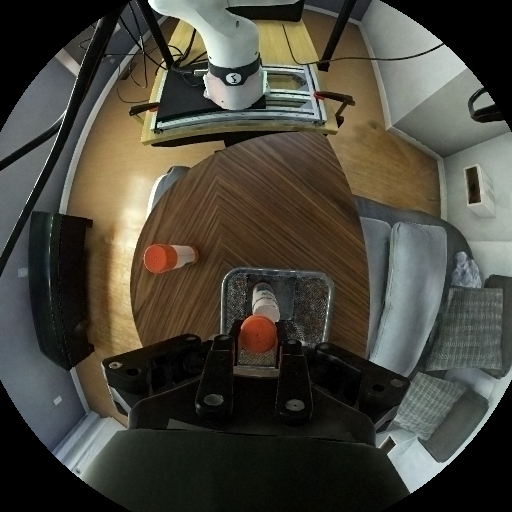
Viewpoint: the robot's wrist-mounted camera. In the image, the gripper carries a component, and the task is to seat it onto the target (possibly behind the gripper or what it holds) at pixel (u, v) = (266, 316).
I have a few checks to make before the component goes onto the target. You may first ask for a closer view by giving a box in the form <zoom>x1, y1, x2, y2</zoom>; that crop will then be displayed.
<zoom>200, 300, 300, 400</zoom>
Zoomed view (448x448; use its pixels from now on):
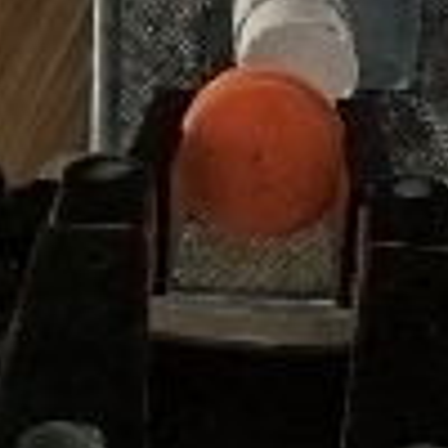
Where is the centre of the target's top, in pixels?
(298, 73)
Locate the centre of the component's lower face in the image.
(260, 139)
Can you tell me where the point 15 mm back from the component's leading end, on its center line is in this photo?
(261, 150)
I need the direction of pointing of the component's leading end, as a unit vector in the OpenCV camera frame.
[0.00, 0.25, 0.97]
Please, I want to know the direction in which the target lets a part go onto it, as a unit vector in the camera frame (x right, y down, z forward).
[-0.01, -0.04, 1.00]
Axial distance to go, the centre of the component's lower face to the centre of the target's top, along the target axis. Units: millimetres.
Unclear from this far: about 13 to 32 mm. A closer look would settle it.
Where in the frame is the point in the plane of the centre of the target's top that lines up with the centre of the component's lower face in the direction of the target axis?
(258, 99)
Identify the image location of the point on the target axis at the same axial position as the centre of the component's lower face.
(305, 111)
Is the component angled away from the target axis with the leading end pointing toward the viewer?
No
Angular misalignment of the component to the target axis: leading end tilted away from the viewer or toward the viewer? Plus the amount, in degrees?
17 deg away
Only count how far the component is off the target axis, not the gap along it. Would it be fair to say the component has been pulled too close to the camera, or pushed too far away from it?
pushed
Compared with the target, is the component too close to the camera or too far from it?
Too far
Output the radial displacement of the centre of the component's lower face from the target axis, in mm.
9.7
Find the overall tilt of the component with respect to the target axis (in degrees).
17
